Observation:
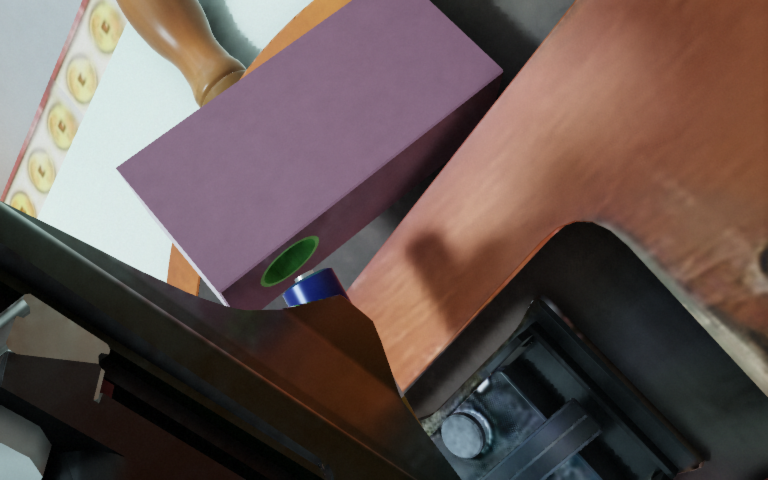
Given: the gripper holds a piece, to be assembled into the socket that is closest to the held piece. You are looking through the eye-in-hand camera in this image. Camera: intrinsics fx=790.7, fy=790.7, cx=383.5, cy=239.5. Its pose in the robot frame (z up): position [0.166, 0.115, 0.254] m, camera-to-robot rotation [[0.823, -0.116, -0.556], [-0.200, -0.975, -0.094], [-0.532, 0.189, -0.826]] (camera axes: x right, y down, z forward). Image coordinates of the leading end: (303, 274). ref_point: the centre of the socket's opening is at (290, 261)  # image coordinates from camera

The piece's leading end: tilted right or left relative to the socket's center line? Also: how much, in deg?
Right, 12 degrees
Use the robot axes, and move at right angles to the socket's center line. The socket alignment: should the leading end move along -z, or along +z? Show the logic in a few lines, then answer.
Move right ≈ -0.3 mm, along [0.63, 0.48, -0.61]
Move to the far side ≈ 8.8 mm, along [-0.49, -0.37, -0.79]
z: -0.3 × -0.61 + 8.8 × -0.79 = -6.8 mm
So: -z
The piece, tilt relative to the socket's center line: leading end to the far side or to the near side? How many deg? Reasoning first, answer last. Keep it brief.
Leading end at (303, 274)
10 mm back along its center line: (322, 309)
If it were straight, that would be at (328, 304)
The difference has a component of 1.8 px to the far side
At about 0.99 px/mm, that's 1.8 / 0.99 = 1.8 mm
Its rear end leans asin(1.8 / 10) = 10° that way, so its leading end points to the near side
So: Near side, 10 degrees
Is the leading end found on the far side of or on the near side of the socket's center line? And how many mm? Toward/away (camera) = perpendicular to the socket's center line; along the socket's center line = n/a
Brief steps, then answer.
Leading end at (303, 274), socket at (290, 261)
Gap along the axis ≈ 7.9 mm
Pushed straight in, it lands at (283, 252)
Its miss has a component of 10.9 px to the near side
Scale that way ≈ 1.25 px/mm
Offset = 10.9 / 1.25 = 8.7 mm
So: Near side, 8.7 mm
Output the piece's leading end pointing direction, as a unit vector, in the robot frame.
[-0.36, 0.93, 0.03]
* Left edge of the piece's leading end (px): (282, 286)
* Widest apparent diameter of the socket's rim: 65 px
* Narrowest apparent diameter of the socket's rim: 20 px
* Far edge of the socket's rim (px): (296, 269)
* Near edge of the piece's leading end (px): (300, 273)
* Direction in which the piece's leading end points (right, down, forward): [-0.50, -0.86, 0.09]
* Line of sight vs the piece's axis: 84 degrees
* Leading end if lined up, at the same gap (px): (309, 283)
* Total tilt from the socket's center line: 16 degrees
